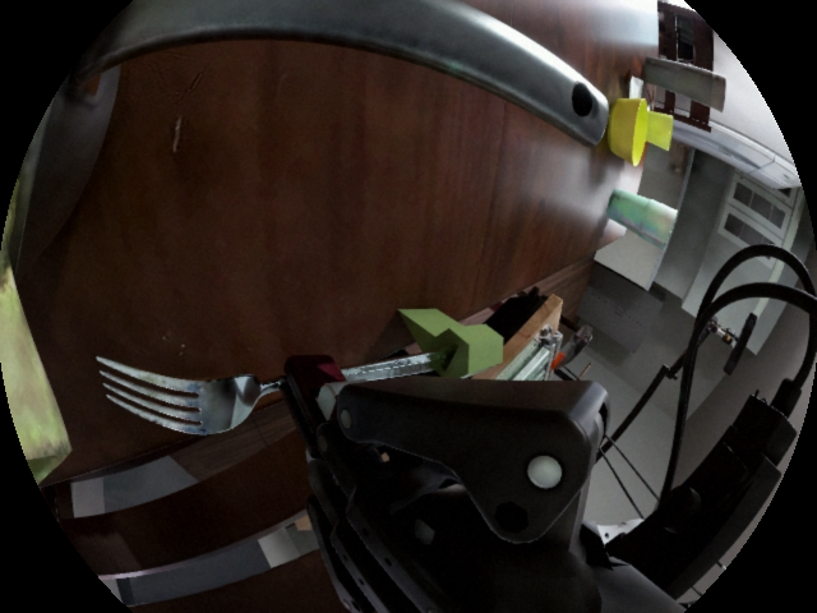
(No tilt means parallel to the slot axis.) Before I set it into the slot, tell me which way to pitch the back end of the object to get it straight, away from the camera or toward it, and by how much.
Away from the camera by 5°
